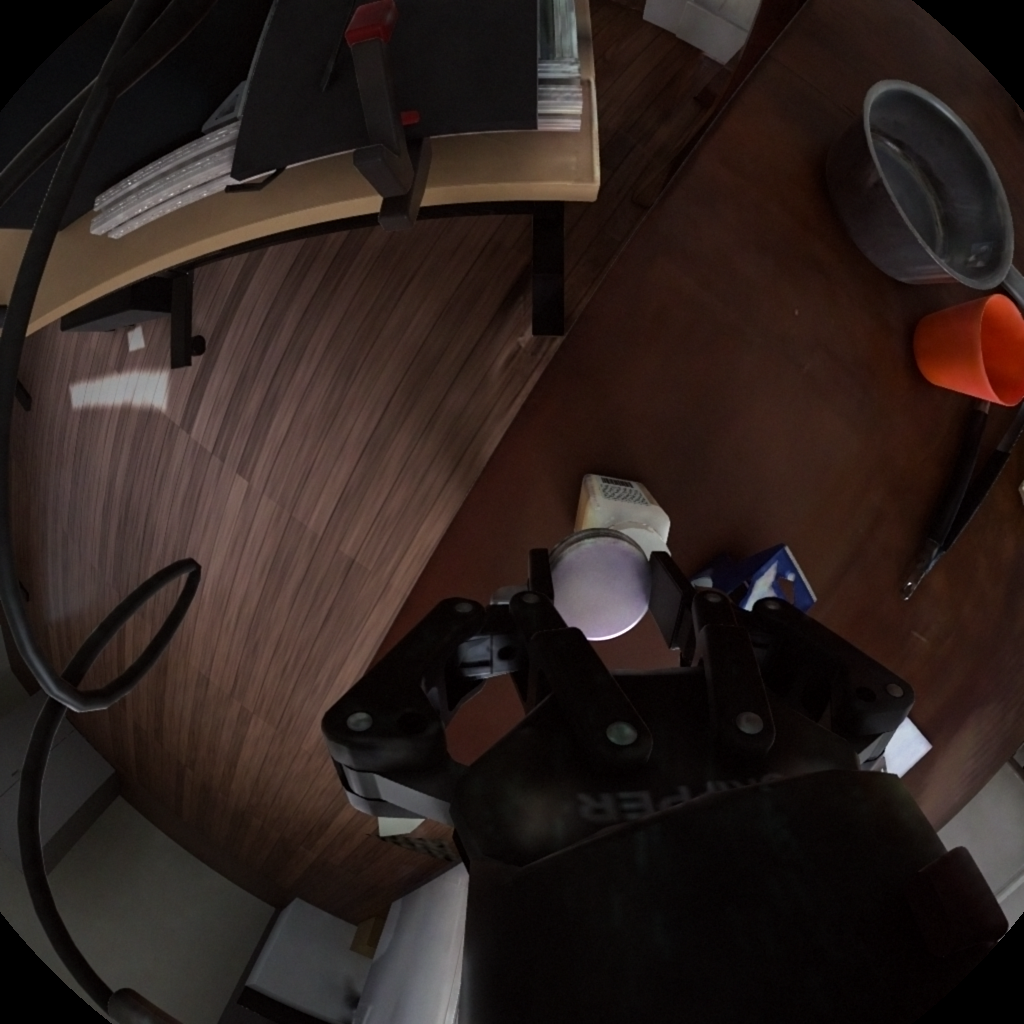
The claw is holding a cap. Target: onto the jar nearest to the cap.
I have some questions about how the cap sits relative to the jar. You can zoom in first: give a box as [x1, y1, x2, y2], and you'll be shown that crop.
[460, 440, 720, 700]
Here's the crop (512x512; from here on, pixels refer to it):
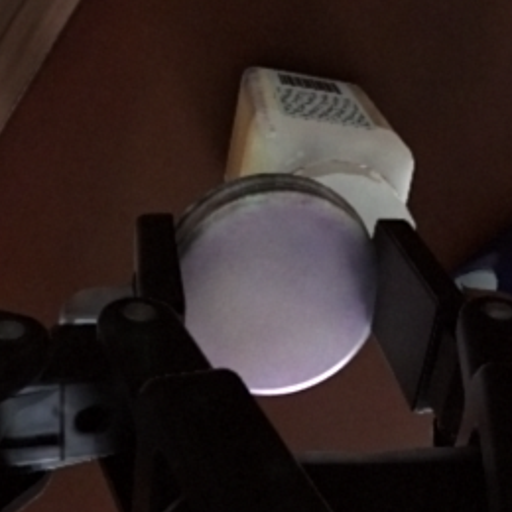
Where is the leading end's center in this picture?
[267, 278]
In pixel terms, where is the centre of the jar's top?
[336, 253]
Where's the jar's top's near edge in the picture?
[316, 176]
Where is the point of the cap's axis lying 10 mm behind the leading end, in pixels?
[275, 297]
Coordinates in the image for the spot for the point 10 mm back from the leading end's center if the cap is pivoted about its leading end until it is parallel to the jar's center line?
[270, 299]
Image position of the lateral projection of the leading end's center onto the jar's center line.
[354, 302]
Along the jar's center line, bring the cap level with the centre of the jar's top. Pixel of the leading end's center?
[259, 230]
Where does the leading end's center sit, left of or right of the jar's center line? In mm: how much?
Left, 15.8 mm
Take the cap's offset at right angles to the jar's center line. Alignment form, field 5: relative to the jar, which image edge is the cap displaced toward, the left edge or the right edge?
Left edge
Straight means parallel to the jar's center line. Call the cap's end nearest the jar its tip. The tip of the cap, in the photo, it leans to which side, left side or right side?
left
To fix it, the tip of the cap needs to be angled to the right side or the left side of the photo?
It needs to be angled to the right side.
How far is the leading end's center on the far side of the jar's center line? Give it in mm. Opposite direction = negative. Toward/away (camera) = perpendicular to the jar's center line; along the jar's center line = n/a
-10.7
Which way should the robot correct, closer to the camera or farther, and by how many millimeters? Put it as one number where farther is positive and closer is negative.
+10.7 mm
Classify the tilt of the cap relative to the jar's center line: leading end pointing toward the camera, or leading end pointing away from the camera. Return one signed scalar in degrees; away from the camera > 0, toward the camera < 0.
+1
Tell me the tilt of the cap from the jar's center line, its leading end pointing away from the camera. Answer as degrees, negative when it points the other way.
+1
